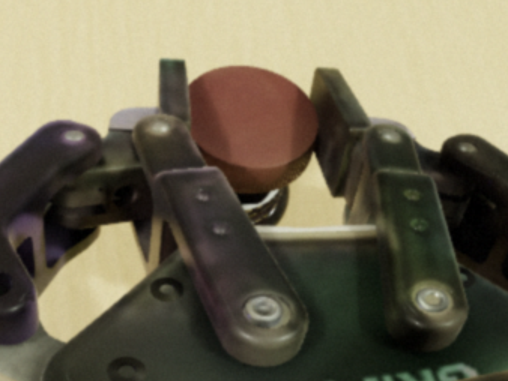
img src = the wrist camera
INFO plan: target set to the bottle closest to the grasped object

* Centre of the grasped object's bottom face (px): x=243, y=136
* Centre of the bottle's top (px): x=237, y=164
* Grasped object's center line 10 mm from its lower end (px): x=249, y=113
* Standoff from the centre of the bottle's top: 36.2 mm
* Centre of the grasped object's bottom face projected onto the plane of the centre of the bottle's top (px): x=231, y=183
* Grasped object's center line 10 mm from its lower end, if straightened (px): x=248, y=120
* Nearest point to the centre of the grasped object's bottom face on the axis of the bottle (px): x=250, y=115
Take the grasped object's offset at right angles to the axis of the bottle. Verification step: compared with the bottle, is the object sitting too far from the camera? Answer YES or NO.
NO
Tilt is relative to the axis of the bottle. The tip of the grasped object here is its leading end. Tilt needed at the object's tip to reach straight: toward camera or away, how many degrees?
Away, 14°
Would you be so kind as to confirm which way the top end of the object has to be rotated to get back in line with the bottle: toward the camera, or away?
Toward
